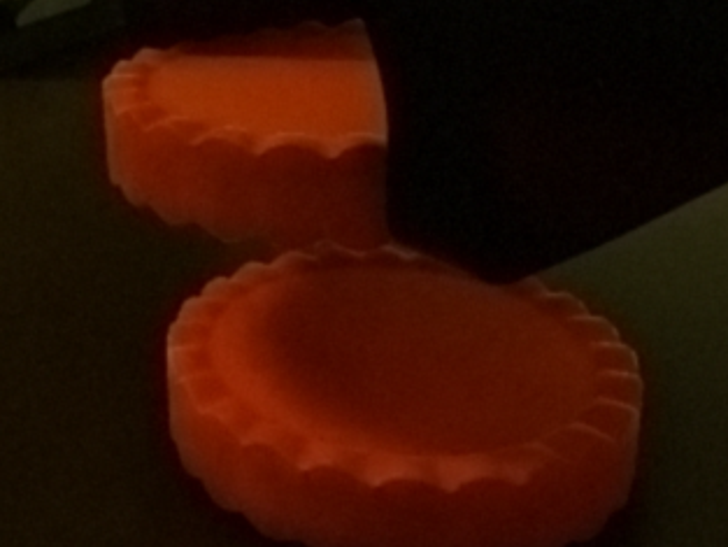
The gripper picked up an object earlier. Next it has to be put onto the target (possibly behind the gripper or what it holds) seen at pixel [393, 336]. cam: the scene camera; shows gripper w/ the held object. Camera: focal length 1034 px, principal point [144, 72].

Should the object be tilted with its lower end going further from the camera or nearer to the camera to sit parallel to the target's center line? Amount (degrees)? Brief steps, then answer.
If it were straight, the object would be seen about 71° from end-on
It's seen about 70° from end-on
Its top leans 71 - 70 = 1° nearer to the camera, so its lower end points further from the camera
Final answer: 1° nearer

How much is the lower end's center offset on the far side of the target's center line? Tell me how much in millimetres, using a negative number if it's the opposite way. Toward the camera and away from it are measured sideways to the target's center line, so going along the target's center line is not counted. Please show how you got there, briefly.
Lower end at [330, 159], target at [393, 336]
Gap along the axis ≈ 11.9 mm
Pushed straight on, it lands at [329, 310]
Its miss has a component of 22.5 px further from the camera
Scale that way ≈ 6.58 px/mm
Offset = 22.5 / 6.58 = 3.4 mm
Final answer: 3.4
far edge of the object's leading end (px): [336, 95]
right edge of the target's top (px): [638, 353]
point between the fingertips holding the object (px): [388, 138]
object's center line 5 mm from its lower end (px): [329, 92]
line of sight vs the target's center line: 62°
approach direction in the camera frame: [0.04, 0.97, 0.25]
